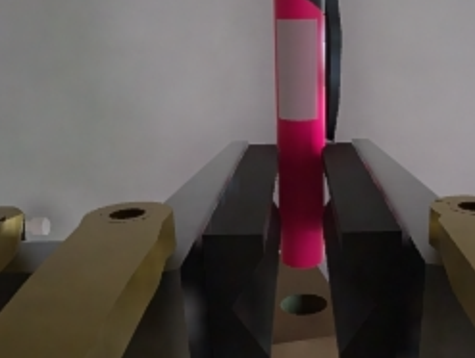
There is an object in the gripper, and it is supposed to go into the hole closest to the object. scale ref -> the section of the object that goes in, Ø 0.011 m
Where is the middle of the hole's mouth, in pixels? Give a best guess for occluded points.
(303, 304)
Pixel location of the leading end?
(302, 257)
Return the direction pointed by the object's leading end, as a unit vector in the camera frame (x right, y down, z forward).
[0.01, 0.90, 0.43]
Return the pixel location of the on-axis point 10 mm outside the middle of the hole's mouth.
(302, 269)
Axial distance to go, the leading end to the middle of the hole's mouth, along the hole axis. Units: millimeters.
13.9 mm
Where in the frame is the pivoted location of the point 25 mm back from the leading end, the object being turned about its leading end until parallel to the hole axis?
(299, 160)
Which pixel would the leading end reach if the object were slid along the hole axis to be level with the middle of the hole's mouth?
(304, 306)
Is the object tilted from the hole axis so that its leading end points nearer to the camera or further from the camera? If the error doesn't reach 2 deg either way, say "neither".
further
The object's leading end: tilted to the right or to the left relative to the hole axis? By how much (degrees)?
1 deg left
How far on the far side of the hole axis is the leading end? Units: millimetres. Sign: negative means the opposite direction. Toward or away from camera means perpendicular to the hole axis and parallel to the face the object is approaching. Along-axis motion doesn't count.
-1.5
